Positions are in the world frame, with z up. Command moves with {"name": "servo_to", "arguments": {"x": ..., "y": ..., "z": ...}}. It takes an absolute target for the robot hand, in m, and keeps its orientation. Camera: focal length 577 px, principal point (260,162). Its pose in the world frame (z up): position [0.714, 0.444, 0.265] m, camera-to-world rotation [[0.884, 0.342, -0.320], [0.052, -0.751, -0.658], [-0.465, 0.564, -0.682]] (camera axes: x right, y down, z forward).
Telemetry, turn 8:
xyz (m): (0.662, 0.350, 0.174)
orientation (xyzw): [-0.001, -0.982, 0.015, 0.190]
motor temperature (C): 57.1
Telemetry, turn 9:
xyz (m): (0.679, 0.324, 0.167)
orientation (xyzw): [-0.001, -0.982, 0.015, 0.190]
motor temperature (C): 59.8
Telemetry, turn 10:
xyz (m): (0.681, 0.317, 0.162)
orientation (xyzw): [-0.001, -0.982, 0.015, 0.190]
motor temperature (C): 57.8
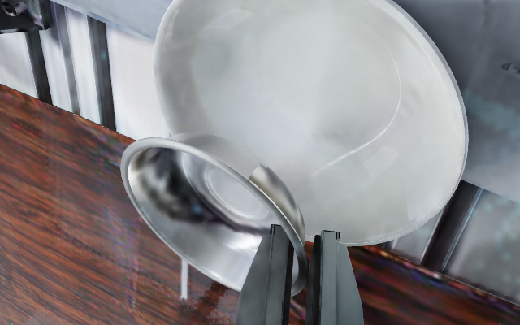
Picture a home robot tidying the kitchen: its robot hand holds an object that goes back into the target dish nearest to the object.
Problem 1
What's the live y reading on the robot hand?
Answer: 0.317 m
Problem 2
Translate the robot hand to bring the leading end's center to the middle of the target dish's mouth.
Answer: {"name": "servo_to", "arguments": {"x": 0.690, "y": 0.335, "z": 0.145}}
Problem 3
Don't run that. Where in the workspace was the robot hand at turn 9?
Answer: (0.679, 0.324, 0.167)
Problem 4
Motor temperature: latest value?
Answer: 57.8 C
